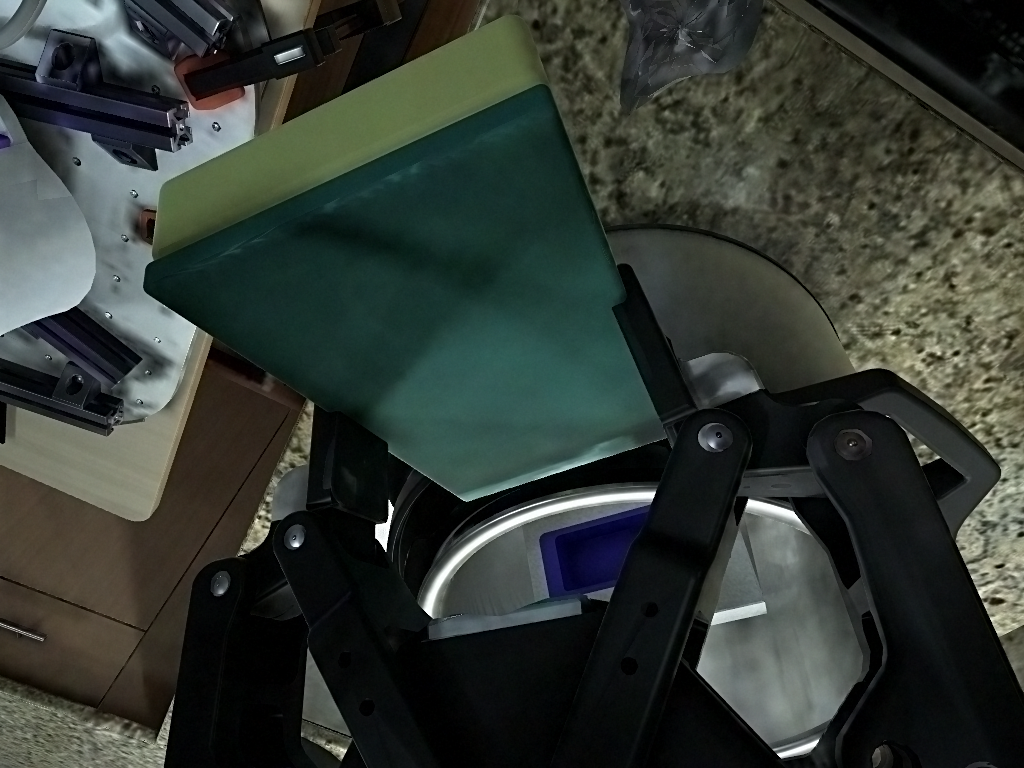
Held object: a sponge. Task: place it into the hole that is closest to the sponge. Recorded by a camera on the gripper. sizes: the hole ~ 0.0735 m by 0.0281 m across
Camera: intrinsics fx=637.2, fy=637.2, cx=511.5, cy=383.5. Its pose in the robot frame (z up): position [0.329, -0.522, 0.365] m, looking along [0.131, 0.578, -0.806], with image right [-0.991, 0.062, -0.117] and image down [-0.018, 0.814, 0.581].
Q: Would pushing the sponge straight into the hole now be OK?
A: Not yet. Shift the sponge 5 mm left and 9 mm down in the image. Then guide it straight in.
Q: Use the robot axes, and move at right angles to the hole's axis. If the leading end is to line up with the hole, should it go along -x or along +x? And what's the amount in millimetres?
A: +x, 4 mm
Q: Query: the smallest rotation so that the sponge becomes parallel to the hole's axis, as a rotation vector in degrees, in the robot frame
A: [0, 0, 1]
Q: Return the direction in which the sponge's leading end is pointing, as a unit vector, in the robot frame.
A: [-0.24, 0.85, -0.48]
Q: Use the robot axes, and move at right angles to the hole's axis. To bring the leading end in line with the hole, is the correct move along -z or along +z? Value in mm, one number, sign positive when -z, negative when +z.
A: -8
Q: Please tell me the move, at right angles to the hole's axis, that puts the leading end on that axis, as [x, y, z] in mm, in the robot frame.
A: [3.8, 5.5, 7.7]
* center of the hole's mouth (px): (629, 545)
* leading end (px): (558, 434)
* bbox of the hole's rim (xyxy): [553, 499, 712, 591]
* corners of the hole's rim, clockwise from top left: (553, 536), (694, 499), (712, 555), (564, 591)
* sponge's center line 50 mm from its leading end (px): (504, 366)
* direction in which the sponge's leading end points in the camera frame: [0.34, 0.42, 0.84]
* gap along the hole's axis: 132 mm
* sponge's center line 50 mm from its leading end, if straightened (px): (502, 366)
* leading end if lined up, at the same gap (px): (545, 462)
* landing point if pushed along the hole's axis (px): (636, 526)
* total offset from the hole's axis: 10 mm
